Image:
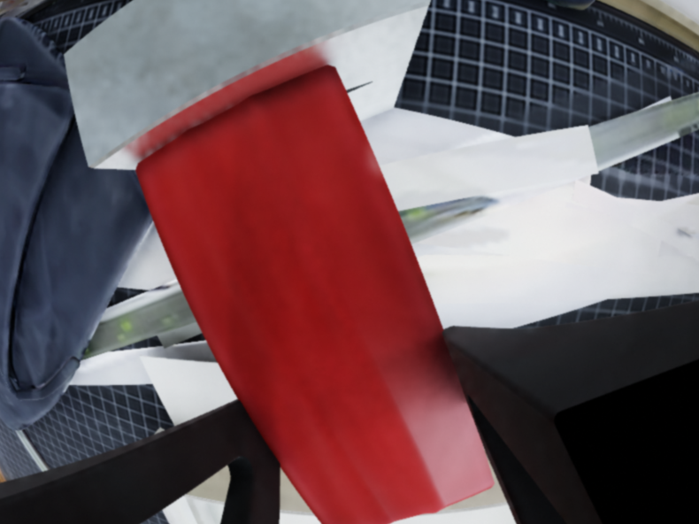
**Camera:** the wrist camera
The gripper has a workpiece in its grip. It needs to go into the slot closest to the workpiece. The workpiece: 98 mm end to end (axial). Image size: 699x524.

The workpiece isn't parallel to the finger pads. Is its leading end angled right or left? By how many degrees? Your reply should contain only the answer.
0 degrees
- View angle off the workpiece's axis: 69 degrees

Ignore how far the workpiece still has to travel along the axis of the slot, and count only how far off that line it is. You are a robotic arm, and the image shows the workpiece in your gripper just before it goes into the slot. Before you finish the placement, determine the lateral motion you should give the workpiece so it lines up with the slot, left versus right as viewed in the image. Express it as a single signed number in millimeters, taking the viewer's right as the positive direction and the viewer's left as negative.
+11.8 mm

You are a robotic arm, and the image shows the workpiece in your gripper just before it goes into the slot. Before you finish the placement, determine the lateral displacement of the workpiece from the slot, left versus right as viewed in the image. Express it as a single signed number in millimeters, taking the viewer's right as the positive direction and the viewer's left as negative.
-11.8 mm
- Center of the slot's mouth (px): (287, 117)
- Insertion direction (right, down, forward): [-0.38, -0.92, -0.12]
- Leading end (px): (225, 113)

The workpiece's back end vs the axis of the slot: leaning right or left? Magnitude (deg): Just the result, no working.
0 degrees
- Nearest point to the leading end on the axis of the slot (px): (287, 118)

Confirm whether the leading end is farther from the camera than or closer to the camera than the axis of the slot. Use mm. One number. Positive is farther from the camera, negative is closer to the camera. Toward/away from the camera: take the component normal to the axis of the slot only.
-20.8

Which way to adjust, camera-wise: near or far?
Far.
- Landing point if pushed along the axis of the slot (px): (224, 112)
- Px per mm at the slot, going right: 4.1

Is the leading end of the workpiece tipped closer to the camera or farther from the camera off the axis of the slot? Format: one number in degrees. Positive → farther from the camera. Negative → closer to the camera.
+1

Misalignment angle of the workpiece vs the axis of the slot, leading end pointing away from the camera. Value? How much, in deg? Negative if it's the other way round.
+1
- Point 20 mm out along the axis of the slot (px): (318, 192)
